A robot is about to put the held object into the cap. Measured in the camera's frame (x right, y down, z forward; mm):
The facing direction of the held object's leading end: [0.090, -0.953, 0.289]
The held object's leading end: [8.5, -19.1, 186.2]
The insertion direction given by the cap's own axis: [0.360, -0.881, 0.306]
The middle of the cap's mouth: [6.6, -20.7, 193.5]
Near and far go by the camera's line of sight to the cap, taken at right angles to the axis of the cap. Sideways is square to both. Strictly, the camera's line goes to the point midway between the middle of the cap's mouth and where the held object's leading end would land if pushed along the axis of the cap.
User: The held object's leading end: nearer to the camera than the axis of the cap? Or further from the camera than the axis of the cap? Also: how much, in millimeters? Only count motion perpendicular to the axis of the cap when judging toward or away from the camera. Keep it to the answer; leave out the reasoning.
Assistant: 6.7 mm nearer
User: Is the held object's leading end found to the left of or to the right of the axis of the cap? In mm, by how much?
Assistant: 2.4 mm right
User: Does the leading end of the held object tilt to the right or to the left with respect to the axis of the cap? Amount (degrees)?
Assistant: 16° left
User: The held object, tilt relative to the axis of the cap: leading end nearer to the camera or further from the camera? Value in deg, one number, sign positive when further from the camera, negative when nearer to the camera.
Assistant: 0
